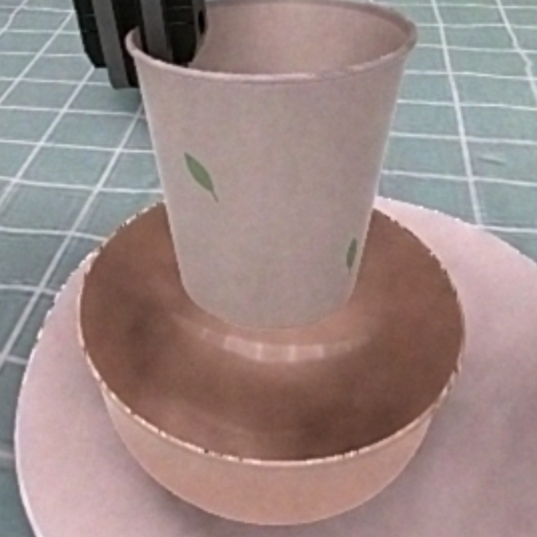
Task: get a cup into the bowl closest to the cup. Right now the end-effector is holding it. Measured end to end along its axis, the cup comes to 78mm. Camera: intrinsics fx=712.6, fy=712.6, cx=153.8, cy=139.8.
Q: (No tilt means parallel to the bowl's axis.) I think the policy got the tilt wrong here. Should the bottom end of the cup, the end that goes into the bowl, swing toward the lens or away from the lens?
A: away
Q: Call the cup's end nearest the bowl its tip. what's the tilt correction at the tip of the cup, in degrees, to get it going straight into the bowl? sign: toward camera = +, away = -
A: -8°
